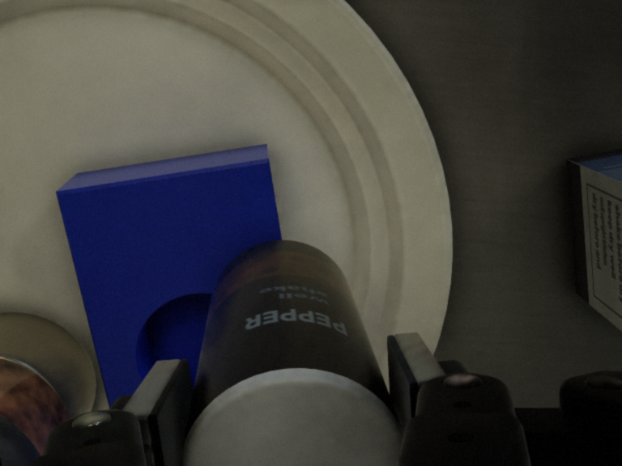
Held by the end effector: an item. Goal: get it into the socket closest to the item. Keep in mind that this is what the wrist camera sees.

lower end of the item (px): (281, 307)
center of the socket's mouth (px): (203, 355)
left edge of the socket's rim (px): (135, 354)
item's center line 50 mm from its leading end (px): (288, 386)
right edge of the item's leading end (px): (351, 309)
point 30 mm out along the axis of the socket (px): (196, 402)
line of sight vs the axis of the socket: 25°
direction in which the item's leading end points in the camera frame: [-0.07, -0.25, 0.97]
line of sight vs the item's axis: 20°
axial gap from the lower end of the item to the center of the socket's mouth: 2.23 cm
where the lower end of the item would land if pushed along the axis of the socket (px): (279, 280)
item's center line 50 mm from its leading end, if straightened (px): (290, 392)
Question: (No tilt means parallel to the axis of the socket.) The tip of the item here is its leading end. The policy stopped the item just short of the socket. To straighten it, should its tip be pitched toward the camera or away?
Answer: Its tip should be pitched toward the camera.
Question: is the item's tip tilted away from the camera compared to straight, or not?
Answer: yes
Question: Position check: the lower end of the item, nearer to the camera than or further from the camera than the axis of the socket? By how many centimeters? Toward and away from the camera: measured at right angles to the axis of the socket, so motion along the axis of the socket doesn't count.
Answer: nearer, 2.59 cm
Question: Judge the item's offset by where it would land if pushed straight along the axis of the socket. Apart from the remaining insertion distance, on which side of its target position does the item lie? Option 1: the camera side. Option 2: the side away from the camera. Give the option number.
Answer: 1
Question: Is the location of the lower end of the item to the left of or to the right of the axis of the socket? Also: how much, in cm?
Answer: right, 2.28 cm
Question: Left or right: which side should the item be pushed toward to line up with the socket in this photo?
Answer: left
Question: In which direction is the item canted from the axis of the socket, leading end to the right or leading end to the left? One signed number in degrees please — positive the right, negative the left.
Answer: 1
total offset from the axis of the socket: 3.45 cm
